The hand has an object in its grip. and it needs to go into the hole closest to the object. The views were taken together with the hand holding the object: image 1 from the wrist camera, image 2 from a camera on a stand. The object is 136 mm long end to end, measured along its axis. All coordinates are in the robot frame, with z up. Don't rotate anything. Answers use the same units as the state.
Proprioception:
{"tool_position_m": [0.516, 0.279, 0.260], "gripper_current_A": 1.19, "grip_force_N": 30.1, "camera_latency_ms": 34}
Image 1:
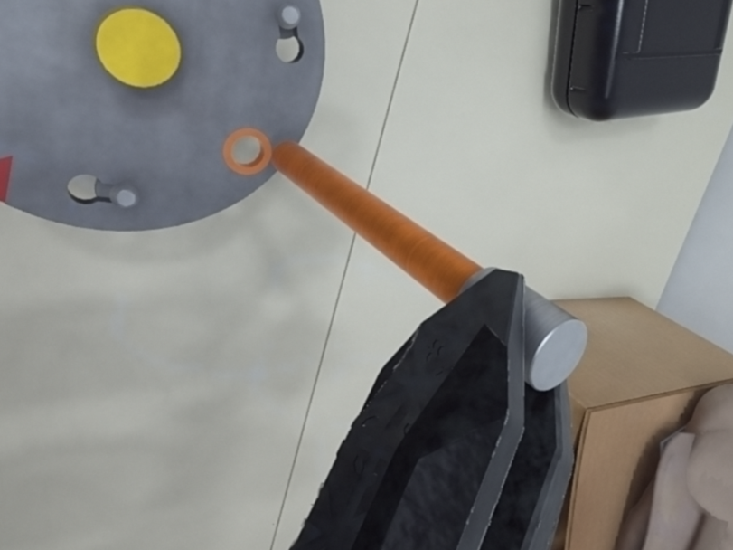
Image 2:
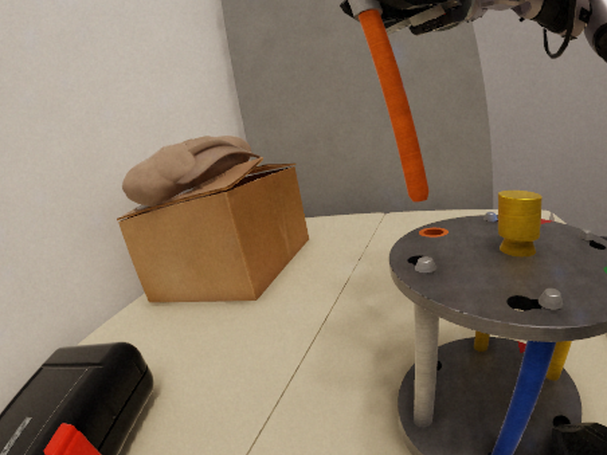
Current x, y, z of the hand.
[0.516, 0.279, 0.260]

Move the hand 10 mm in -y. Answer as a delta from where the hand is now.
[0.000, -0.010, 0.000]
